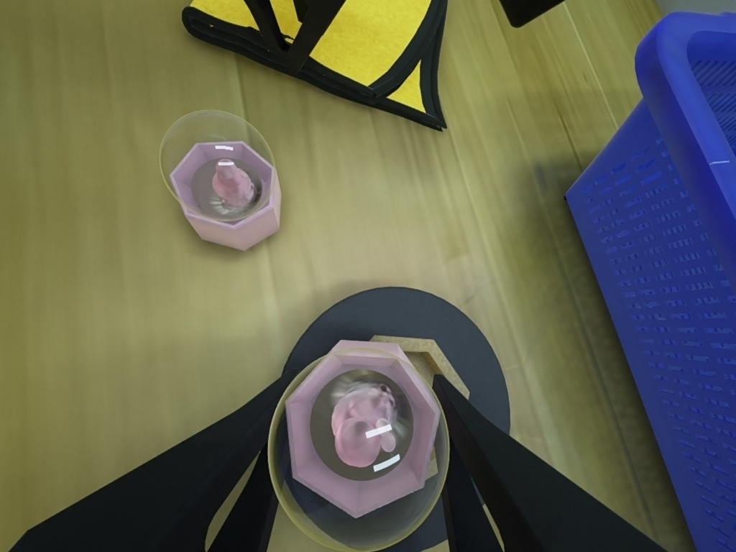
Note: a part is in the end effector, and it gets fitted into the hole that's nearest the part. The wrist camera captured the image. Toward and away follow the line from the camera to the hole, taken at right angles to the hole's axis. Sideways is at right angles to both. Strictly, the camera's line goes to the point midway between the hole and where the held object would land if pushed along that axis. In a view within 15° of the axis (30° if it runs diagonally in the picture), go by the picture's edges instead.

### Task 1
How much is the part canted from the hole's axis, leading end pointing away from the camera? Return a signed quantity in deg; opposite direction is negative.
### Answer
13.0
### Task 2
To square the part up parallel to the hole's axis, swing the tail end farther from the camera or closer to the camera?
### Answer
Farther
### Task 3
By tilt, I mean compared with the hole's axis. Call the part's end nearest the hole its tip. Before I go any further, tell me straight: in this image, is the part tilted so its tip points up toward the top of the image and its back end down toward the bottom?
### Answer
Yes
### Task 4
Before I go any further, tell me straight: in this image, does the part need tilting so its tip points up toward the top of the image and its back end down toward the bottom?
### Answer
No
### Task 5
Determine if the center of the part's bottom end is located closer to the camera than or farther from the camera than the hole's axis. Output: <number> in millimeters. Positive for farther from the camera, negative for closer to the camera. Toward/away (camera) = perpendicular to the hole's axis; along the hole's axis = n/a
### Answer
-18.8
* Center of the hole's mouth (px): (403, 407)
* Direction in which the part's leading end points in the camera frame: [0.02, 0.22, 0.98]
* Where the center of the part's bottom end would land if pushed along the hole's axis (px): (359, 400)
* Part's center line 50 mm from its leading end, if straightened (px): (416, 431)
